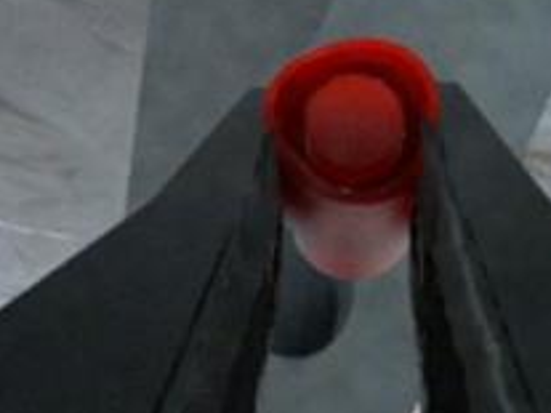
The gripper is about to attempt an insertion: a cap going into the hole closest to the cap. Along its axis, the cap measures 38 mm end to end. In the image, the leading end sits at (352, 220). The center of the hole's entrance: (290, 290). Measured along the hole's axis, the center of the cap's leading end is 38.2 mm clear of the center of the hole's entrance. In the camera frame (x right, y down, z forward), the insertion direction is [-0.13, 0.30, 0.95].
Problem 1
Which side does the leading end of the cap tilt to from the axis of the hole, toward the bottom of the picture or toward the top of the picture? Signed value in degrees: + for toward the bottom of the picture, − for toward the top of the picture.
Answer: 0
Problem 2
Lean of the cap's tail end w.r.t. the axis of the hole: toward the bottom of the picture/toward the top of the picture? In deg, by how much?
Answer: 0°
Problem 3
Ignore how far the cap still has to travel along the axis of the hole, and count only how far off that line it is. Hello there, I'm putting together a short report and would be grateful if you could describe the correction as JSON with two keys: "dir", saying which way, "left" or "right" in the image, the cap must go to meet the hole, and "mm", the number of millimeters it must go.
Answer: {"dir": "left", "mm": 3.2}
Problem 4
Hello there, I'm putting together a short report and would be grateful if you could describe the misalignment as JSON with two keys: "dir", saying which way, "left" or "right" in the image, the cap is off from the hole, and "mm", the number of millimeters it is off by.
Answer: {"dir": "right", "mm": 3.2}
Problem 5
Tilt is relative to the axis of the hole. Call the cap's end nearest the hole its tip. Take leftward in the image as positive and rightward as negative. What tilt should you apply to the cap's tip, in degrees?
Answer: 10°
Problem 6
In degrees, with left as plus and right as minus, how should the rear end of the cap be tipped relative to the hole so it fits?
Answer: -10°
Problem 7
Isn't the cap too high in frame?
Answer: Yes
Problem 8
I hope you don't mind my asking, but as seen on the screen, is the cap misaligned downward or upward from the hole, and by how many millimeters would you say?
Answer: Upward, 1.5 mm
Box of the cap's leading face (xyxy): [292, 163, 413, 280]
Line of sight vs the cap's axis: 15°
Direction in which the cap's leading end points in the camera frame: [0.05, 0.31, 0.95]
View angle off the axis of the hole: 13°
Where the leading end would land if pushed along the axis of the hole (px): (310, 281)
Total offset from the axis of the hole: 3.6 mm
